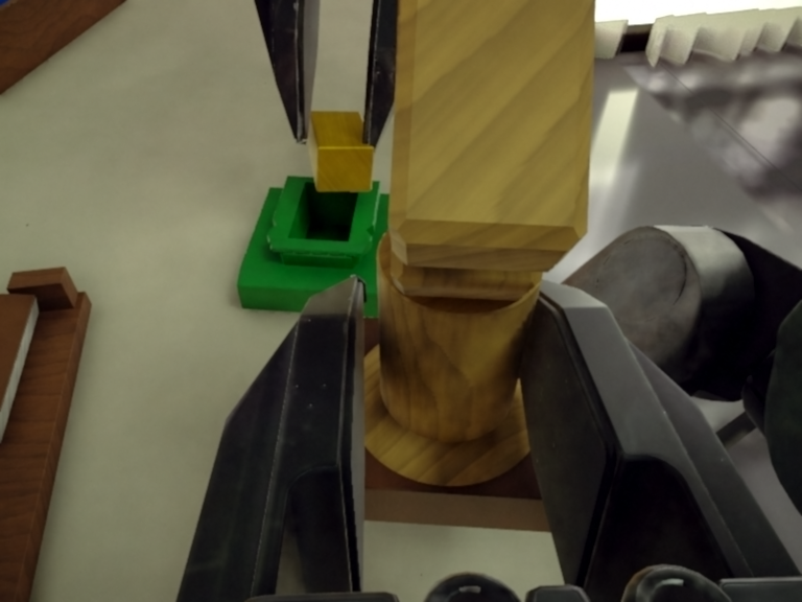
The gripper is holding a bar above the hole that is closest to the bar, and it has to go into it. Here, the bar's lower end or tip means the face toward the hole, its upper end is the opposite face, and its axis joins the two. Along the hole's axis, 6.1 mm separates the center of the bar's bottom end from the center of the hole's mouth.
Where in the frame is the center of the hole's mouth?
[325, 210]

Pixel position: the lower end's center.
[338, 172]

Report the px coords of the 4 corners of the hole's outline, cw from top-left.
[304, 181], [360, 185], [348, 242], [287, 238]

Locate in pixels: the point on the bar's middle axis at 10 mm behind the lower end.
[339, 141]

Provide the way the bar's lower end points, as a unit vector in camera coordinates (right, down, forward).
[-0.10, 0.78, 0.62]

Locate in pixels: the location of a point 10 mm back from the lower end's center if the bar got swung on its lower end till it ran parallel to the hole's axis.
[336, 143]

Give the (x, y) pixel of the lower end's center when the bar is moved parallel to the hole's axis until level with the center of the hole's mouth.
[339, 188]

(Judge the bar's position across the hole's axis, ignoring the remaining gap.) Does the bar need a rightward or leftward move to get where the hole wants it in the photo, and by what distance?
Leftward, 4.8 mm

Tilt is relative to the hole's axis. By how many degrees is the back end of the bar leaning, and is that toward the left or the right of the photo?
5°, toward the right.

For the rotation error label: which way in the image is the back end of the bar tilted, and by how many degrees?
Right, 5°

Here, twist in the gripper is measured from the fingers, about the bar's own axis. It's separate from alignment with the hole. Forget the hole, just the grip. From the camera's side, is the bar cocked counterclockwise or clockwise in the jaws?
counterclockwise

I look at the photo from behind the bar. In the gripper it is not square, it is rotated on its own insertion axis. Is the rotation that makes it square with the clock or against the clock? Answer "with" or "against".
with

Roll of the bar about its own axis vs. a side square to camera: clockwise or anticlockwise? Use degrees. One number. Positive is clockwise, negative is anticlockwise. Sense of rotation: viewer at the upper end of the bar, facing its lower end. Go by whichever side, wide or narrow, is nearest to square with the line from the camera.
-8

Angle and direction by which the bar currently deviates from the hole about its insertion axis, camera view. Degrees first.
15° counterclockwise

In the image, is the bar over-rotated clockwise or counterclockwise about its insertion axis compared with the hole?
counterclockwise

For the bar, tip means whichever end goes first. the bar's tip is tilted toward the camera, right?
yes

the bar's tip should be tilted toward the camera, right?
no

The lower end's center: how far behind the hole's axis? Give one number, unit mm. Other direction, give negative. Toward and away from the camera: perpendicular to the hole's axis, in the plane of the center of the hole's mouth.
+10.6

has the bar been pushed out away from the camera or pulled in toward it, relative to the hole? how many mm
pushed out away from the camera, 10.6 mm
